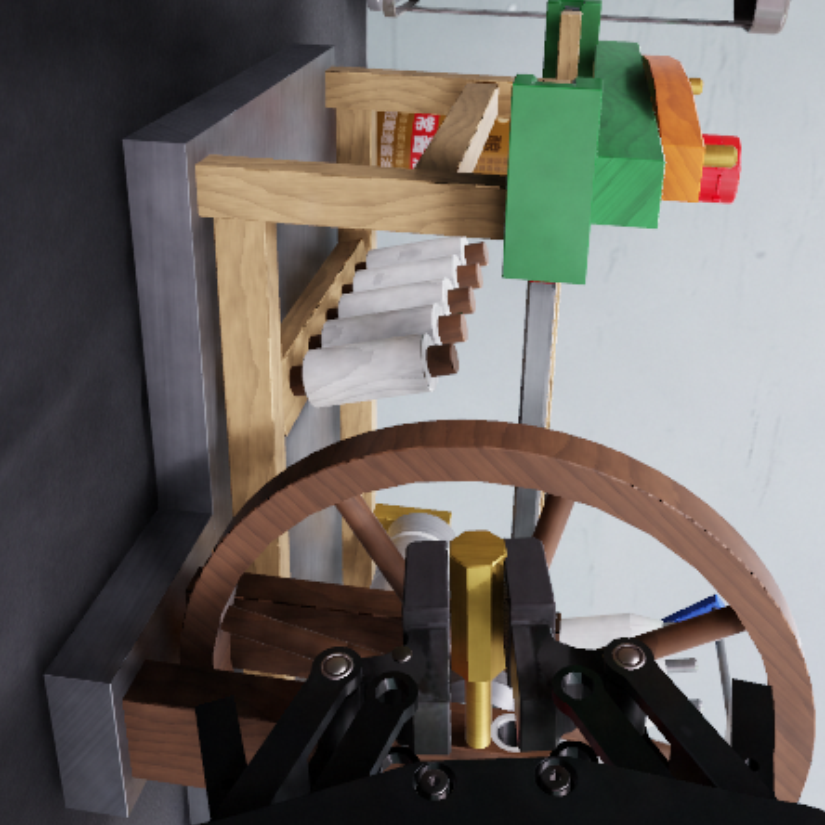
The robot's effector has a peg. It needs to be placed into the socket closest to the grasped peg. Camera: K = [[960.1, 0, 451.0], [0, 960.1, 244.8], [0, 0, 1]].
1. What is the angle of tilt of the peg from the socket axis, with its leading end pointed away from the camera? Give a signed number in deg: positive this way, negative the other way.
0
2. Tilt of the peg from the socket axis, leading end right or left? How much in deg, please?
right, 1°
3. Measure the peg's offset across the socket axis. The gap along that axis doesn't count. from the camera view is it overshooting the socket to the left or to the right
to the left
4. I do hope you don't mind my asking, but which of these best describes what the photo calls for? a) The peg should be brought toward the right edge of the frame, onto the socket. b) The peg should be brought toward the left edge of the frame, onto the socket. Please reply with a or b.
a
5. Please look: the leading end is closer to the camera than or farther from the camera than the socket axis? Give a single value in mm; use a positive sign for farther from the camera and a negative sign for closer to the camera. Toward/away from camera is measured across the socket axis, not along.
-3.9
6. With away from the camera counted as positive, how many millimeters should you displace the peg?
3.9 mm
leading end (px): x=478, y=741
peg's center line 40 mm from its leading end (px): x=477, y=574
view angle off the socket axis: 42°
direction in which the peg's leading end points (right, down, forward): [0.01, 0.93, 0.36]
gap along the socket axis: 1.6 mm
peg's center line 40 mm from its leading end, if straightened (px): x=481, y=574
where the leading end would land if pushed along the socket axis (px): x=478, y=747
